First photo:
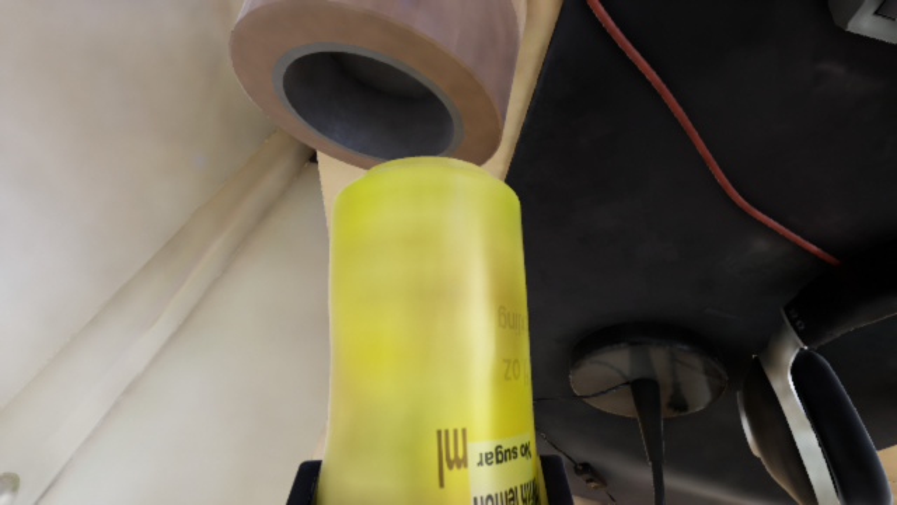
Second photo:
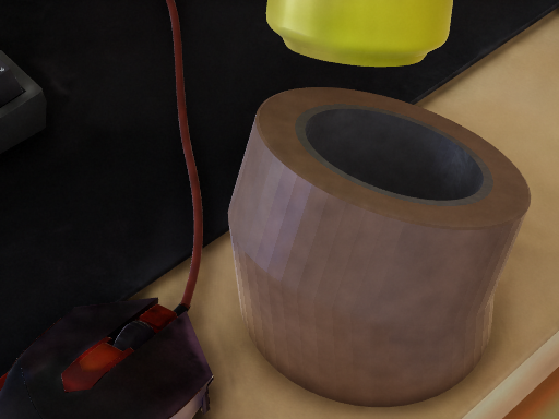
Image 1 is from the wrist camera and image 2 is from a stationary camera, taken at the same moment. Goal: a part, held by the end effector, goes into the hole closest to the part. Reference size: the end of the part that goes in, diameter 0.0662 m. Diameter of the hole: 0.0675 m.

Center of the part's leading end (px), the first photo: (427, 189)
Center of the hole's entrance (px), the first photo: (370, 116)
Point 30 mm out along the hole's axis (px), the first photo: (350, 185)
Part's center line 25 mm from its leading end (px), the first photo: (427, 256)
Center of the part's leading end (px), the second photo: (353, 50)
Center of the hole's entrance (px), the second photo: (394, 152)
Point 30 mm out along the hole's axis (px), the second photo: (420, 78)
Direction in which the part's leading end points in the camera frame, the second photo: [-0.11, 0.94, 0.32]
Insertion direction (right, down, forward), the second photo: [-0.27, 0.85, 0.45]
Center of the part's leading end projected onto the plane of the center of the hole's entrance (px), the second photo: (332, 116)
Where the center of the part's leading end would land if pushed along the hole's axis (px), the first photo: (442, 125)
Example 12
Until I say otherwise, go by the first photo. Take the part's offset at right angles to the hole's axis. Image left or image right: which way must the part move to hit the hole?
Image left
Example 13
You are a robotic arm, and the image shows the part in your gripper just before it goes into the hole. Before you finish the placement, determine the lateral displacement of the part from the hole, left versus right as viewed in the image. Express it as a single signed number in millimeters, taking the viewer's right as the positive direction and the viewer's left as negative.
+27 mm
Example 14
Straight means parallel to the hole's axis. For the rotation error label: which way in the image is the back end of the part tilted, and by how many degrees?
Right, 12°
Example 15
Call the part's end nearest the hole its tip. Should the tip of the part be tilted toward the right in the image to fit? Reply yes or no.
yes
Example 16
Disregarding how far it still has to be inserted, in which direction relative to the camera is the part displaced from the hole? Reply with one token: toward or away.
toward
